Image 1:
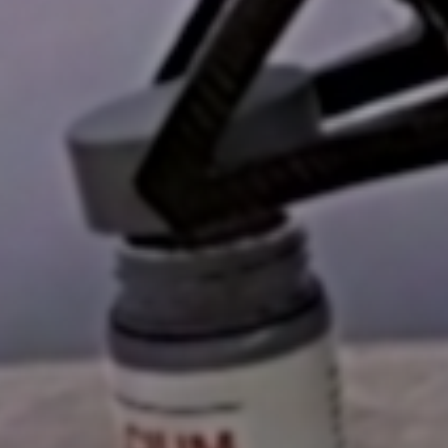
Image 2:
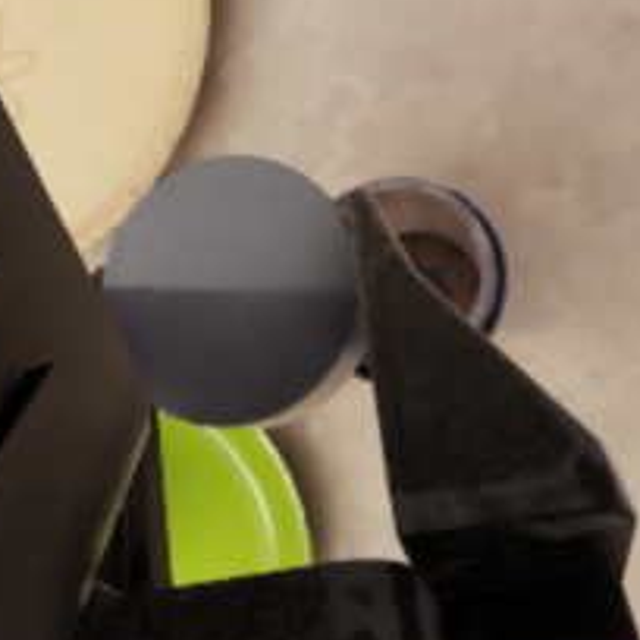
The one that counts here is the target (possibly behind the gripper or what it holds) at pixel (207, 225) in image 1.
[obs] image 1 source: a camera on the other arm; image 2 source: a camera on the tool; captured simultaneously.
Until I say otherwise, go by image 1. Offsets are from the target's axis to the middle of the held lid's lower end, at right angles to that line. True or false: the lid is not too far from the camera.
True

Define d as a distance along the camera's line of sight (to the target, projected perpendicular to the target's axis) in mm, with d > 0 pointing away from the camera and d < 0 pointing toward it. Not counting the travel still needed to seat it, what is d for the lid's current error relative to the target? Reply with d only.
-27

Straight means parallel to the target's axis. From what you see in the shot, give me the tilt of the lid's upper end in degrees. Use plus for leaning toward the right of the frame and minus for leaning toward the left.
-6.6°

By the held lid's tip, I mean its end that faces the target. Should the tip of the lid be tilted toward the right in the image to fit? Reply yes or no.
no
